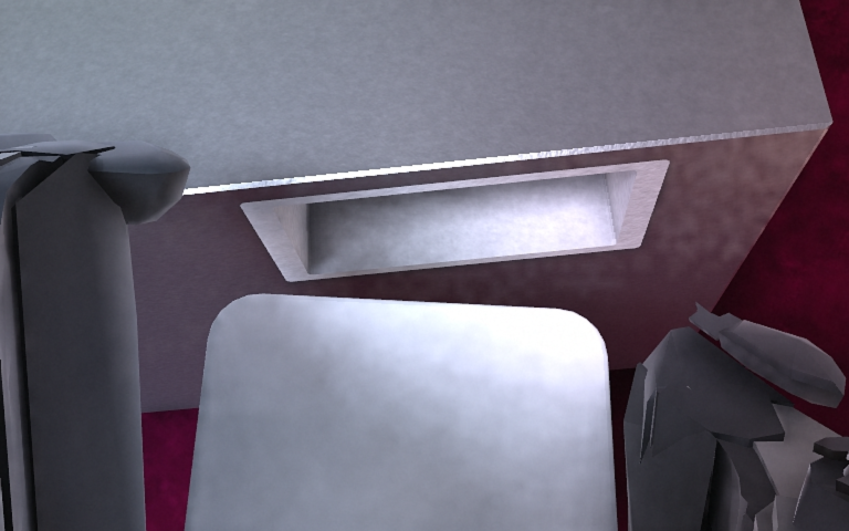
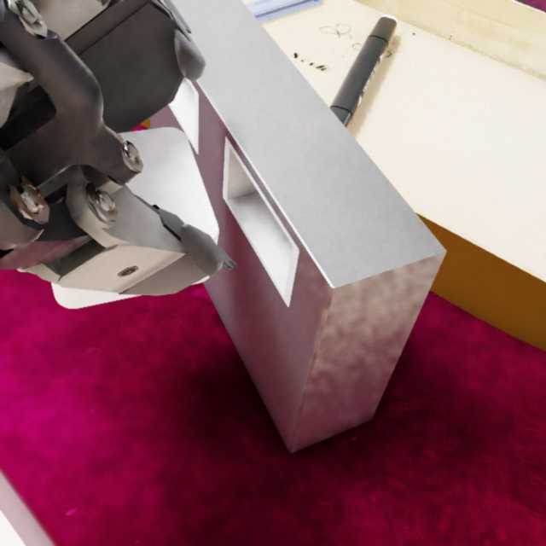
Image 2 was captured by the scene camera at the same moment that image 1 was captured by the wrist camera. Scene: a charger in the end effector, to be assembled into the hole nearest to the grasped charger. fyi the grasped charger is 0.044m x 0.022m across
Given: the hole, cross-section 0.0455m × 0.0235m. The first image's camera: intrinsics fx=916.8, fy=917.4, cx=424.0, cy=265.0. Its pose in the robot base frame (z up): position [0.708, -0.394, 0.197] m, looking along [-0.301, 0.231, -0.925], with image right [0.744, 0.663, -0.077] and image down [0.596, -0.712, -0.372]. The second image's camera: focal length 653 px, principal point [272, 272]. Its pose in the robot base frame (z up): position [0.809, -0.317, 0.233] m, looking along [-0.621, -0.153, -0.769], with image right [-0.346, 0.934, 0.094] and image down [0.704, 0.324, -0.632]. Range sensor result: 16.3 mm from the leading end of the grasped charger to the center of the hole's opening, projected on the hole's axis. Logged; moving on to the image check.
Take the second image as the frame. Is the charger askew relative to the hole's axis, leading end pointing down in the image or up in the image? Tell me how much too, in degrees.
down, 5 degrees
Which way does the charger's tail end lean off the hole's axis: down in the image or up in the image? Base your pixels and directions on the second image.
up
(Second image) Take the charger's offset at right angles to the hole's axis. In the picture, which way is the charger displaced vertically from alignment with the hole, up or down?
Up
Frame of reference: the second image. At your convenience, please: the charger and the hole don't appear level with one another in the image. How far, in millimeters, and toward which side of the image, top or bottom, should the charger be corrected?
Toward the bottom, 10.1 mm
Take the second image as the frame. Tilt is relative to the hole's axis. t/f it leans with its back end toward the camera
false
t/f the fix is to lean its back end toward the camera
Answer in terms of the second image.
true
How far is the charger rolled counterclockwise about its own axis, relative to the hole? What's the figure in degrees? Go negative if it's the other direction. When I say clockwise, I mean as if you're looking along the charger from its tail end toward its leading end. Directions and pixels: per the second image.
-9
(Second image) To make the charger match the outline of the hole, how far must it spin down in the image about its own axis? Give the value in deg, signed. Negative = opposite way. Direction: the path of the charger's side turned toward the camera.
-9
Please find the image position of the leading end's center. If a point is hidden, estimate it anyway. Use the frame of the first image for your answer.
[406, 331]
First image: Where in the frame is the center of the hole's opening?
[457, 227]
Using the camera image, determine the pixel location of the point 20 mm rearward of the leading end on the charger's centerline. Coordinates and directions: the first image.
[400, 497]
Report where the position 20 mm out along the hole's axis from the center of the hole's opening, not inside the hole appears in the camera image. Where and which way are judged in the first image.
[471, 370]
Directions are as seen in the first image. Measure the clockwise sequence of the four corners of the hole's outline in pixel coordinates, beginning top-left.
[271, 207], [637, 169], [616, 245], [308, 275]
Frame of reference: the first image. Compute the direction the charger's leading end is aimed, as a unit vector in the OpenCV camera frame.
[0.02, -0.92, 0.39]
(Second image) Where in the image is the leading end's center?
[199, 201]
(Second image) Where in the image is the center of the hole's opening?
[256, 220]
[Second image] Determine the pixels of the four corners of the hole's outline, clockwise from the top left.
[229, 147], [292, 245], [284, 296], [226, 199]
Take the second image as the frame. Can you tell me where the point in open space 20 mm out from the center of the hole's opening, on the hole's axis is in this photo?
[197, 236]
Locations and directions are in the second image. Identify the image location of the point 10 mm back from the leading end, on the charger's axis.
[167, 207]
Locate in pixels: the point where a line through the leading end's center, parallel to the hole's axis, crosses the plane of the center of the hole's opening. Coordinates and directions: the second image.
[248, 189]
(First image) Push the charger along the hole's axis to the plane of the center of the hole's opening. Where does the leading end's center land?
[398, 211]
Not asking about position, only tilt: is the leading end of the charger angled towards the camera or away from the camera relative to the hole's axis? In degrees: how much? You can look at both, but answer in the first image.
away, 1 degree
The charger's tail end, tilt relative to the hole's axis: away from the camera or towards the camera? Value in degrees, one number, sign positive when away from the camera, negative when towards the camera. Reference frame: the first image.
-1
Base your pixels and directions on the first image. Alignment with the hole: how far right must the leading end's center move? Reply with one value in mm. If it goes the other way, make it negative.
7.6
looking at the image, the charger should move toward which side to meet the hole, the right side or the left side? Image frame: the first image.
the right side
